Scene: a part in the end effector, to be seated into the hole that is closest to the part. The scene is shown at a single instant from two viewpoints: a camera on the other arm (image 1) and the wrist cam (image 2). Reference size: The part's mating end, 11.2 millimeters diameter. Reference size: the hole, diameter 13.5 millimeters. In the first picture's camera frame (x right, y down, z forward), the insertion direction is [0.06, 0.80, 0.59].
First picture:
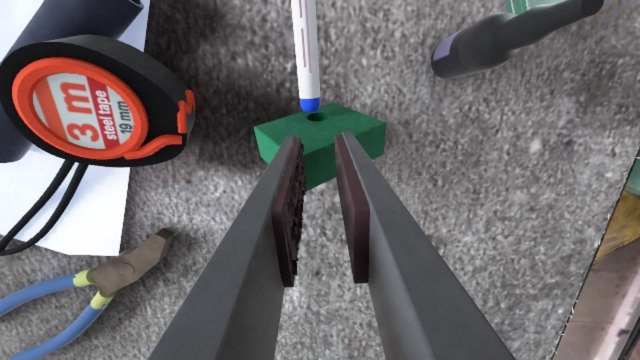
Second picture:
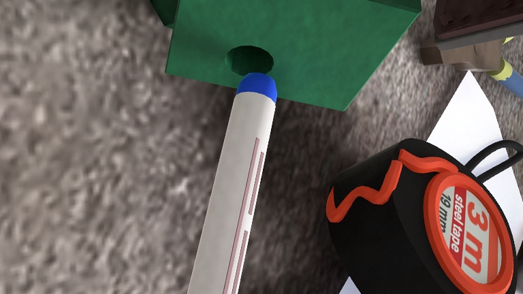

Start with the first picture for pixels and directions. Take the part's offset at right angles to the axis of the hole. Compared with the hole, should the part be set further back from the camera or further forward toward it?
Further back
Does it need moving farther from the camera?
Yes.
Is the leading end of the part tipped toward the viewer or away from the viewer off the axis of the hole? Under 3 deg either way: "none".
toward
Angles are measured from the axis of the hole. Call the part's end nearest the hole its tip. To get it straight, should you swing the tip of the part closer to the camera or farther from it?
farther
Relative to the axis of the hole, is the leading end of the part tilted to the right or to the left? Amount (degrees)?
1 deg left
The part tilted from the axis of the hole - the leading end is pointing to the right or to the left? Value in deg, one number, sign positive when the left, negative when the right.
1
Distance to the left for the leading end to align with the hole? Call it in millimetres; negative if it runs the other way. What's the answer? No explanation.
-4.0
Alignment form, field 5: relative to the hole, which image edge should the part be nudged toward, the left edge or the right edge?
Right edge
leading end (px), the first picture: [311, 113]
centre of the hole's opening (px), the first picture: [318, 116]
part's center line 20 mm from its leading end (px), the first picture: [308, 74]
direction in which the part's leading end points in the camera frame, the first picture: [0.05, 0.89, 0.46]
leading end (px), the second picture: [260, 75]
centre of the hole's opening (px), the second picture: [249, 61]
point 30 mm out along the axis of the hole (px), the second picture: [240, 156]
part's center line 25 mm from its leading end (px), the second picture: [242, 157]
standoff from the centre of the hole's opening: 2.9 mm
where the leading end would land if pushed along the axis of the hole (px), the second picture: [261, 67]
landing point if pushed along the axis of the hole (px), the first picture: [311, 117]
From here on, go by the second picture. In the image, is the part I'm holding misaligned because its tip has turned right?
Yes
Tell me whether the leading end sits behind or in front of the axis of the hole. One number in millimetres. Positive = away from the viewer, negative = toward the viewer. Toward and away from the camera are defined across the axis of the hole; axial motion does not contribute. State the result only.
2.1
